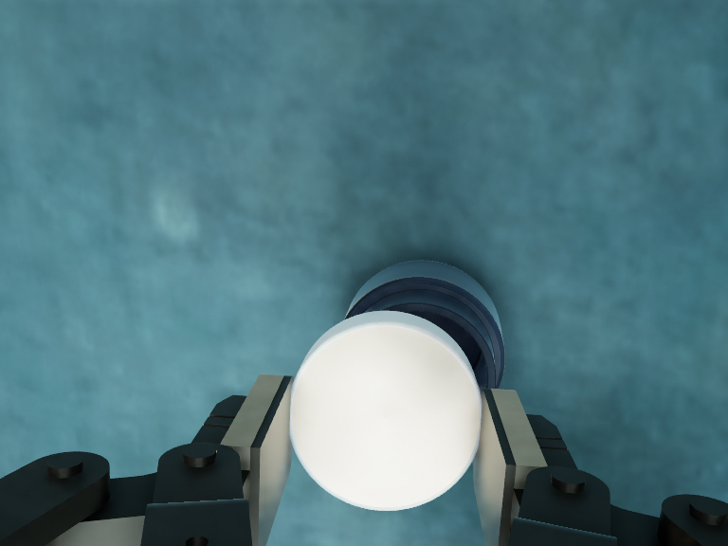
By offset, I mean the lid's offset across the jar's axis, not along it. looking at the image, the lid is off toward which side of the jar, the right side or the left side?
the left side

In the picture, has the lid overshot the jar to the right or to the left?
It has overshot to the left.

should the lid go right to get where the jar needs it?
yes

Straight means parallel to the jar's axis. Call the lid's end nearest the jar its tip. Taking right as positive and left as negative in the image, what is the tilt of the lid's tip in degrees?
-3°

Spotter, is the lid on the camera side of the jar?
No

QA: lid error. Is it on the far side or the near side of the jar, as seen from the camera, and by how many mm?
Far side, 2 mm

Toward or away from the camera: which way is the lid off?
Away from the camera

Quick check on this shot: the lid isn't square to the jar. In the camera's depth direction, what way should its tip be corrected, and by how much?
Toward the camera, 8°

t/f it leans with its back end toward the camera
true
